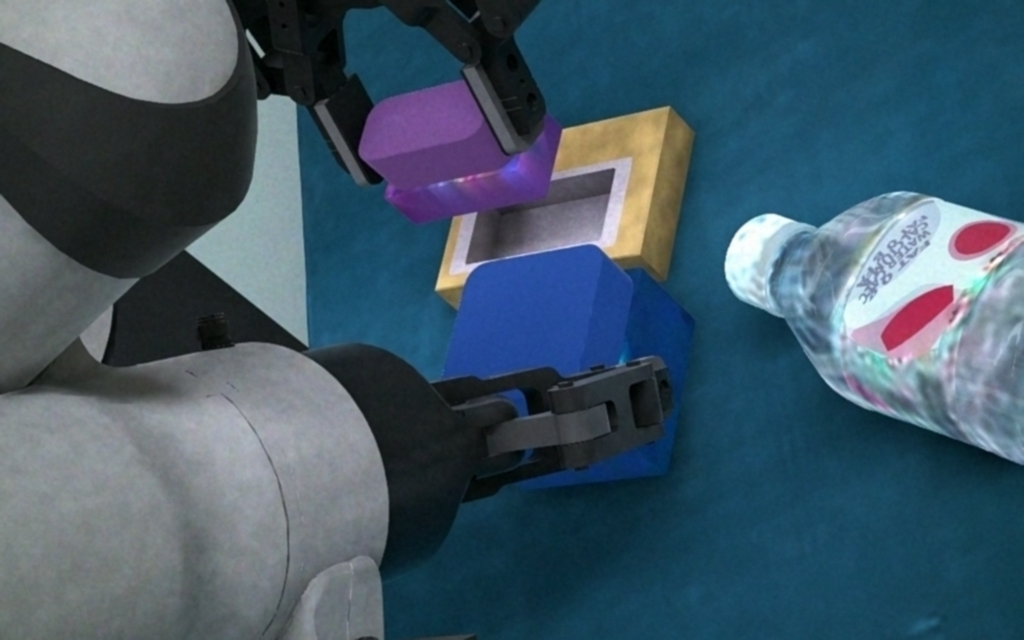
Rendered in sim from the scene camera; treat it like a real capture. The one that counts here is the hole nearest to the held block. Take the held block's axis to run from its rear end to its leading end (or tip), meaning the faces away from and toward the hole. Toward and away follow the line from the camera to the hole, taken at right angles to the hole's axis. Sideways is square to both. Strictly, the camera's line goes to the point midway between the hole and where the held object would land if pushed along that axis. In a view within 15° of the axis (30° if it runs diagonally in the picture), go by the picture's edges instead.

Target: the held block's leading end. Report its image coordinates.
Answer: (487, 176)
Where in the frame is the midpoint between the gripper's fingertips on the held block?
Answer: (450, 154)
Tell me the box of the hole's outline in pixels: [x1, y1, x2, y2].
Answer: [464, 167, 616, 265]
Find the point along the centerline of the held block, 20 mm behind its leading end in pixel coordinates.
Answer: (455, 147)
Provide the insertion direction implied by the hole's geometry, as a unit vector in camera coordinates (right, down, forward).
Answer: [0.56, 0.49, 0.67]
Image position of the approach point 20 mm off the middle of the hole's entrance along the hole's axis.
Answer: (510, 188)
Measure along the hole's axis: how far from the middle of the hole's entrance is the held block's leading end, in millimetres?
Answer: 33.2 mm
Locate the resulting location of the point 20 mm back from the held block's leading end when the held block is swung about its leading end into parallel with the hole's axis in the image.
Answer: (456, 146)
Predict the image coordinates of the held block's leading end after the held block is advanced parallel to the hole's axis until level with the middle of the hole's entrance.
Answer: (536, 223)
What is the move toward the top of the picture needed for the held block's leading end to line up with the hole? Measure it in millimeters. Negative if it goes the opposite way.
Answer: 2.4
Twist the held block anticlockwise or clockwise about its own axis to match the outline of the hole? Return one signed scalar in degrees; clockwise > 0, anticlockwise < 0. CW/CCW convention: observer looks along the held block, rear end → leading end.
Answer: -0.8
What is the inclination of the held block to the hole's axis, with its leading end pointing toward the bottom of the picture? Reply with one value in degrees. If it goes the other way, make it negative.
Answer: -1.0
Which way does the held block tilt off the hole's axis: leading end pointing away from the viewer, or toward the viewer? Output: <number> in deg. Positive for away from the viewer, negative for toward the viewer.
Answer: -0.7
